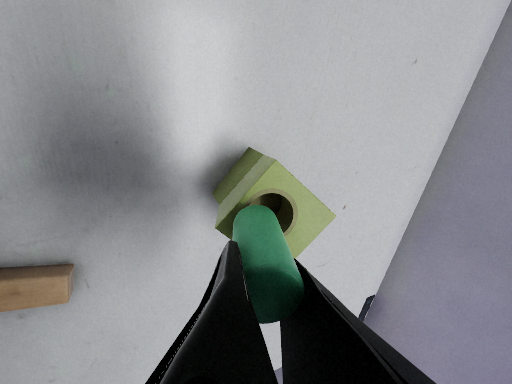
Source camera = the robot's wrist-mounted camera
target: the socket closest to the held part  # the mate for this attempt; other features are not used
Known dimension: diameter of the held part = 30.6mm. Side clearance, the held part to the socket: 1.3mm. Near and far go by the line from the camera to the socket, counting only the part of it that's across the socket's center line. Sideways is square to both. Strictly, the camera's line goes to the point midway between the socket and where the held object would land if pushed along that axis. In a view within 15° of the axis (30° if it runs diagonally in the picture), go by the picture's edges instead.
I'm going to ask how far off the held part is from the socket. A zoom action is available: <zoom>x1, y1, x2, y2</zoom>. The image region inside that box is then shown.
<zoom>170, 150, 350, 330</zoom>
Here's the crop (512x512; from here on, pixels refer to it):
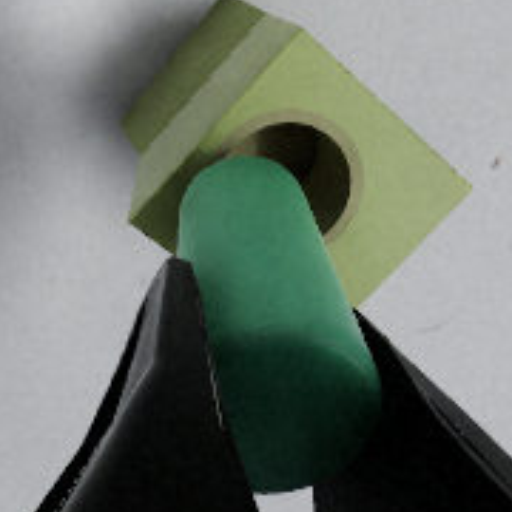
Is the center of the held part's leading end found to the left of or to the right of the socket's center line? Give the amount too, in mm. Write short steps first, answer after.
Leading end at (242, 211), socket at (285, 188)
Gap along the axis ≈ 1.8 mm
Pushed straight in, it lands at (241, 208)
Its miss has a component of 47.8 px left
Scale that way ≈ 4.1 px/mm
Offset = 47.8 / 4.1 = 11.7 mm
Answer: 11.7 mm left
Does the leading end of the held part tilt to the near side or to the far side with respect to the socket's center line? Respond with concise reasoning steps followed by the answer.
If it were straight, the held part would be seen about 24° from end-on
It's seen about 28° from end-on
Its back end leans 28 - 24 = 4° to the far side, so its leading end points to the near side
Answer: Near side
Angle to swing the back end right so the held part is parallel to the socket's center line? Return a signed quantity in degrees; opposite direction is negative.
3
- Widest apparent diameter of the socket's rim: 136 px
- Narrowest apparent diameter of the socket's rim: 124 px
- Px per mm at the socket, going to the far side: 3.8
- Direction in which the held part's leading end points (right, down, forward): [-0.08, -0.32, 0.94]
